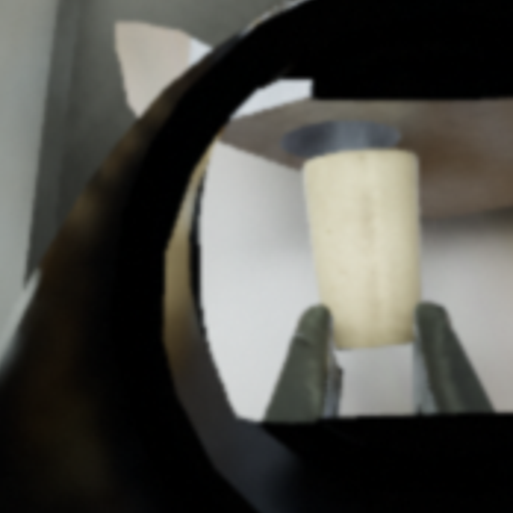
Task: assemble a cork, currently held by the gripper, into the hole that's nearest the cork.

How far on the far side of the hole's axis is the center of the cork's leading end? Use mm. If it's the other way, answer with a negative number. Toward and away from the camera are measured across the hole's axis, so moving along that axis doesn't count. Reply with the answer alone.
1.8
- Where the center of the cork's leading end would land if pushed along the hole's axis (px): x=358, y=143
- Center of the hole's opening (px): x=340, y=141
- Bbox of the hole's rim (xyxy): [280, 120, 400, 159]

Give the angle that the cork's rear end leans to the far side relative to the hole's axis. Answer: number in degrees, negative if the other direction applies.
5

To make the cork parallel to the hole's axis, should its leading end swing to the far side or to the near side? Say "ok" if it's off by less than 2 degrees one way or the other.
Far side
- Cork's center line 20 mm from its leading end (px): x=368, y=278
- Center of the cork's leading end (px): x=359, y=161

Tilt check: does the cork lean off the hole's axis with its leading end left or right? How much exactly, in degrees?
Left, 1 degree
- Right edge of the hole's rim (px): x=400, y=137
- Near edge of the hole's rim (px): x=338, y=120
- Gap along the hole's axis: 3.5 mm
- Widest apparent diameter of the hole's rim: 120 px
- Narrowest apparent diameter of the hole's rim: 39 px
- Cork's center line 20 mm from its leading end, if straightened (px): x=366, y=277
